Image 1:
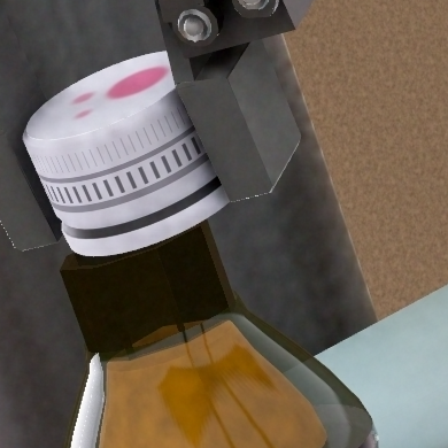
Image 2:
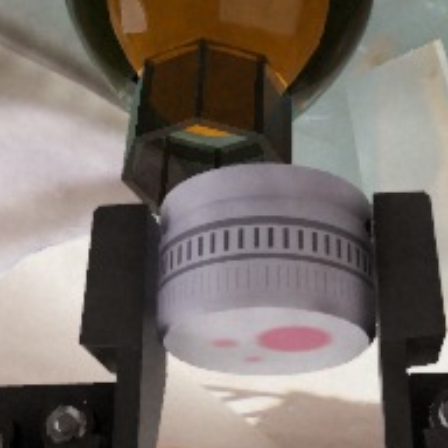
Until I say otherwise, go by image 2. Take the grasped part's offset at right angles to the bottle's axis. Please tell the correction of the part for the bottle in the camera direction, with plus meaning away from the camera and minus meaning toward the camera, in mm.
-1.7 mm
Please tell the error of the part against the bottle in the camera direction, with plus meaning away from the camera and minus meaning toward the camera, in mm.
+1.7 mm
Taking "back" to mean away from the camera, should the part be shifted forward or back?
forward
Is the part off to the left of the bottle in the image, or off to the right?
It's off to the right.
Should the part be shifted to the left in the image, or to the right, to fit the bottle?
It should be shifted to the left.
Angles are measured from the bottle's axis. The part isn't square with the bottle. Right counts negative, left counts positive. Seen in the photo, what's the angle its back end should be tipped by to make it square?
2°
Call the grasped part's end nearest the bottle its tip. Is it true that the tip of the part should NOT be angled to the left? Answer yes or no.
yes
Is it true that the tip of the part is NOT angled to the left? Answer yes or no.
no
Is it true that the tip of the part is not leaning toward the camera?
No
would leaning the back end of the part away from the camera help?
no
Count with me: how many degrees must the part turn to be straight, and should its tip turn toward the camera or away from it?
10 degrees, away from the camera.
